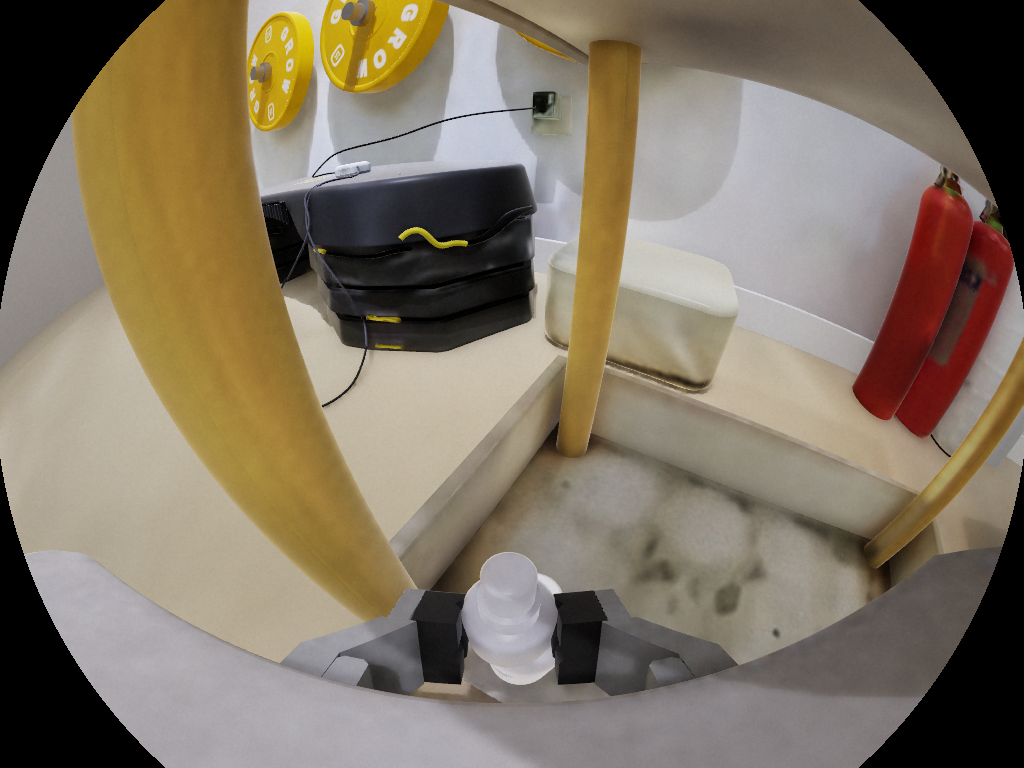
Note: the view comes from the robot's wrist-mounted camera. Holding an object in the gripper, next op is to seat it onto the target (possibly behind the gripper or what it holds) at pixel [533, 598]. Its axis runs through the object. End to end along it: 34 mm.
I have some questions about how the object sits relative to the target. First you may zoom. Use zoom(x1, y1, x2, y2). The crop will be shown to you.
zoom(400, 530, 590, 720)
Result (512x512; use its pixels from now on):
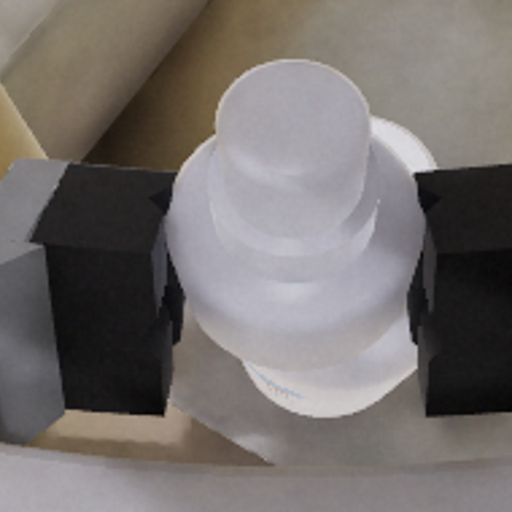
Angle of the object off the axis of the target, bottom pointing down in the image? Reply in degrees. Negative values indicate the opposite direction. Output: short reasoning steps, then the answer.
Bottom at [295, 267]
30 mm back along its center line: [293, 141]
If it were straight, that would be at [296, 183]
The difference has a component of 43.2 px up in the image
At about 12.96 px/mm, that's 43.2 / 12.96 = 3.3 mm
Its rear end leans asin(3.3 / 30) = 6° that way, so its bottom points down in the image
Answer: 6
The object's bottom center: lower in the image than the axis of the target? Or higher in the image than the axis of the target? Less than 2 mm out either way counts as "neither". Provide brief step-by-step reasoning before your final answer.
Bottom at [295, 267], target at [359, 184]
Gap along the axis ≈ 2.7 mm
Pushed straight on, it lands at [295, 272]
Its miss has a component of 88.3 px down in the image
Scale that way ≈ 9.06 px/mm
Offset = 88.3 / 9.06 = 9.7 mm
Answer: Lower
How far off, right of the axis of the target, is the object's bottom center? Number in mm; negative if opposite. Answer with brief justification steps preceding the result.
Bottom at [295, 267], target at [359, 184]
Gap along the axis ≈ 2.7 mm
Pushed straight on, it lands at [295, 272]
Its miss has a component of 64.9 px left
Scale that way ≈ 10.02 px/mm
Offset = 64.9 / 10.02 = 6.5 mm
Answer: -6.5
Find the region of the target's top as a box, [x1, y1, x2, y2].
[279, 113, 439, 257]
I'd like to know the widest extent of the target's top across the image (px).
160 px
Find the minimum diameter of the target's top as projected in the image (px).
143 px
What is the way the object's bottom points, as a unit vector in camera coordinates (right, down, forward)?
[0.00, 0.84, 0.54]
